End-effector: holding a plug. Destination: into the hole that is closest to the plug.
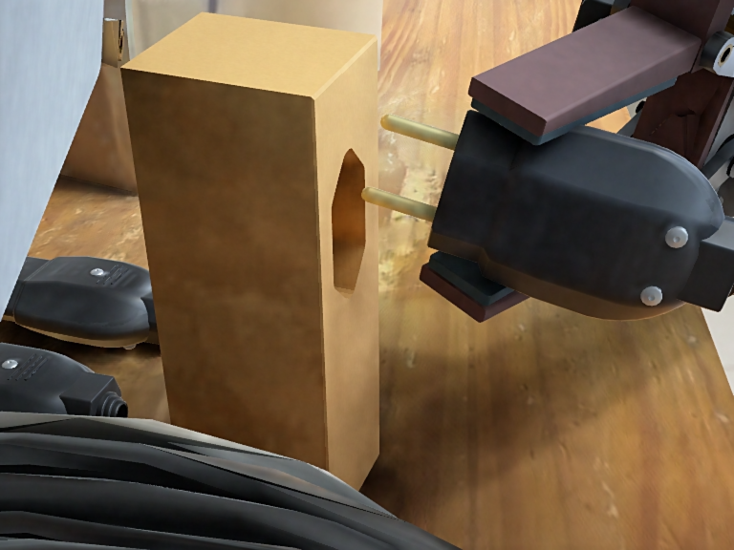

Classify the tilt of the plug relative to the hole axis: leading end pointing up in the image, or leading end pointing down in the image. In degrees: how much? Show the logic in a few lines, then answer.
Leading end at (371, 156)
50 mm back along its center line: (576, 219)
If it were straight, that would be at (583, 192)
The difference has a component of 27.0 px down in the image
At about 4.44 px/mm, that's 27.0 / 4.44 = 6.1 mm
Its back end leans asin(6.1 / 50) = 7° that way, so its leading end points up in the image
=> up, 7°
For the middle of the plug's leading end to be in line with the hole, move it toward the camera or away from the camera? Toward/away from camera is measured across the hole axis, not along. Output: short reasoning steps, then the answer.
Leading end at (371, 156), hole at (349, 226)
Gap along the axis ≈ 4.6 mm
Pushed straight in, it lands at (353, 153)
Its miss has a component of 8.9 px toward the camera
Scale that way ≈ 1.4 px/mm
Offset = 8.9 / 1.4 = 6.4 mm
=> away
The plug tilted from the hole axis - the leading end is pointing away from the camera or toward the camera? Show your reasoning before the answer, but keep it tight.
If it were straight, the plug would be seen about 71° from end-on
It's seen about 84° from end-on
Its back end leans 84 - 71 = 13° away from the camera, so its leading end points toward the camera
=> toward
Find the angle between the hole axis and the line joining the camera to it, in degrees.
71°
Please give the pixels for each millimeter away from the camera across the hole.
1.4
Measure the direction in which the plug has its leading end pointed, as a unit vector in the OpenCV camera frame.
[-0.95, -0.30, 0.07]
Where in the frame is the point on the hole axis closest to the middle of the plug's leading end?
(367, 230)
